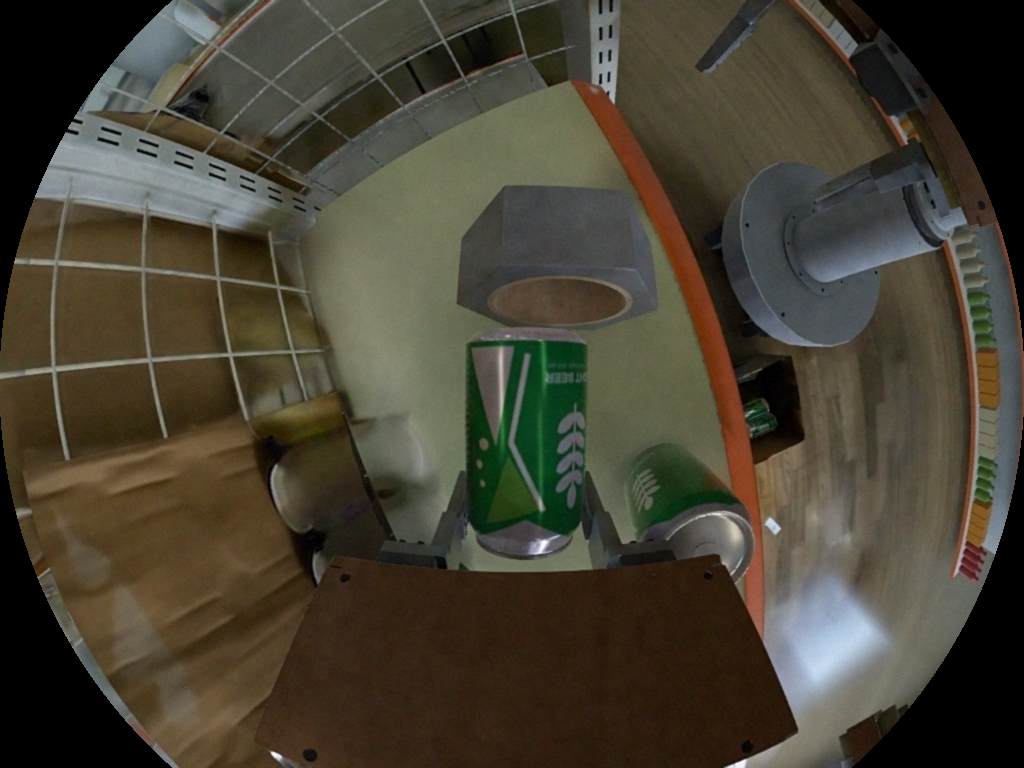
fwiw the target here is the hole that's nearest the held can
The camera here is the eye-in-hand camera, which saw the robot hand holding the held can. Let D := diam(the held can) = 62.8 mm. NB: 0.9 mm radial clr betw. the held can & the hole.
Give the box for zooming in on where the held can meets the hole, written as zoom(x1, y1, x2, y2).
zoom(330, 180, 730, 580)
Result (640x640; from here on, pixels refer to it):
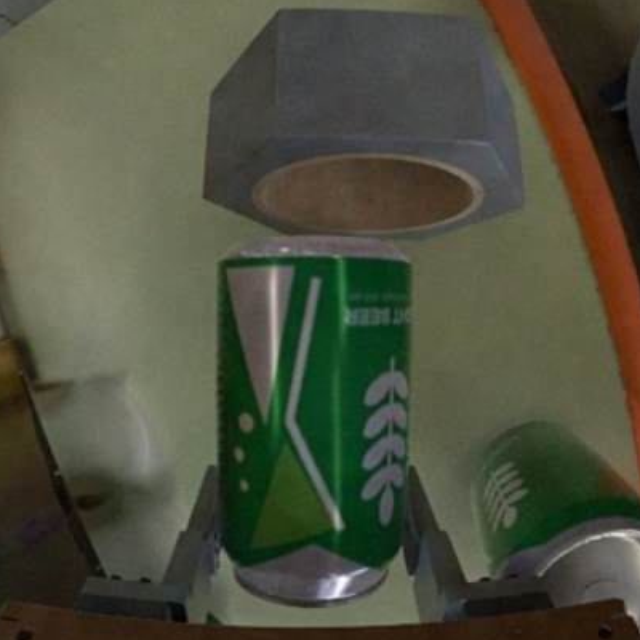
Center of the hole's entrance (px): [367, 200]
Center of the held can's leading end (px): [314, 243]
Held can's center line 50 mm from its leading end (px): [313, 399]
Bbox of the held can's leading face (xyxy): [232, 234, 396, 250]
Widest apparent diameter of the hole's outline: 212 px
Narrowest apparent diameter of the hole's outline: 72 px
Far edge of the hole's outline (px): [363, 230]
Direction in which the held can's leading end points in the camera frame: [0.01, -1.00, -0.05]
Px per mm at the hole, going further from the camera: 1.1
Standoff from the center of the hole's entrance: 11.1 mm
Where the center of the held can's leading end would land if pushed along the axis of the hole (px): [314, 210]
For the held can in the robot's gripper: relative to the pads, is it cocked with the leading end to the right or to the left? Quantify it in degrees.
0 degrees
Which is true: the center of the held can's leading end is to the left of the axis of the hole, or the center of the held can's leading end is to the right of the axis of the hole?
Left
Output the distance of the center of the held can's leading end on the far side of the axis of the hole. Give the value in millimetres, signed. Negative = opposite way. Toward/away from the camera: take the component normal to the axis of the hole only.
9.8
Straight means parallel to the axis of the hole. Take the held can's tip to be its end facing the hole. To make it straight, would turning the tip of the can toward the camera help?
No
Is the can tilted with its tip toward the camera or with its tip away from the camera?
It's tilted 10° with its tip toward the camera.
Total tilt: 10 degrees
